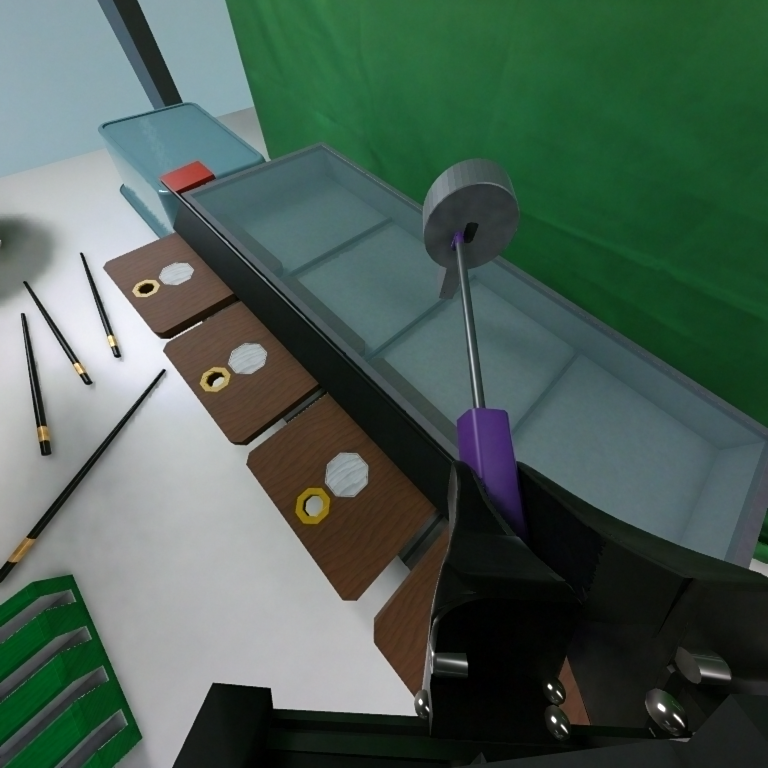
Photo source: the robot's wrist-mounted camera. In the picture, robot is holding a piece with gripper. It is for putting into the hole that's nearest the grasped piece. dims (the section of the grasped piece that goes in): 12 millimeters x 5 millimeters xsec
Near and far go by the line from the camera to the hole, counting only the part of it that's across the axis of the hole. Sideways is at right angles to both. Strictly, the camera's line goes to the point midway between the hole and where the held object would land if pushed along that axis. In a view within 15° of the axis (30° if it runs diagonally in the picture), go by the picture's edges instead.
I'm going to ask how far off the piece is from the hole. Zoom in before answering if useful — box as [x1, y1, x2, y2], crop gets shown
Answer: [420, 190, 520, 290]
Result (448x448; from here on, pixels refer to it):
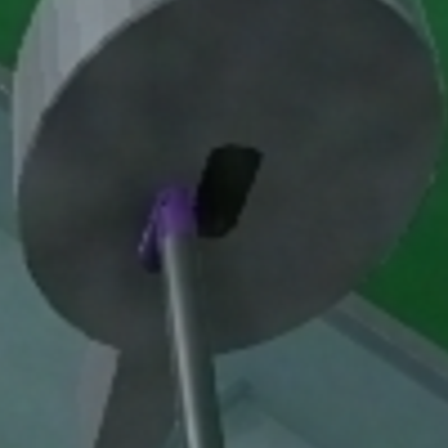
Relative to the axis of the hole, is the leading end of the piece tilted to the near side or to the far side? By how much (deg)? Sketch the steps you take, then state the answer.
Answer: If it were straight, the piece would be seen about 37° from end-on
It's seen about 37° from end-on
Its rear end leans 37 - 37 = 0°
Answer: 0°
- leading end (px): (164, 220)
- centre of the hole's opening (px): (222, 193)
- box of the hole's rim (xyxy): [186, 144, 261, 238]
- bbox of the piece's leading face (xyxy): [139, 183, 191, 256]
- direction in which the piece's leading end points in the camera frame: [0.04, -0.90, 0.44]
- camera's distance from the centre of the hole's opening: 22.0 cm
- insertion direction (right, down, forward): [0.04, -0.89, 0.45]
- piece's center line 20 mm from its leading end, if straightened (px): (175, 311)
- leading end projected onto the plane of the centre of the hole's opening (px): (161, 193)
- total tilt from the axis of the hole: 0°
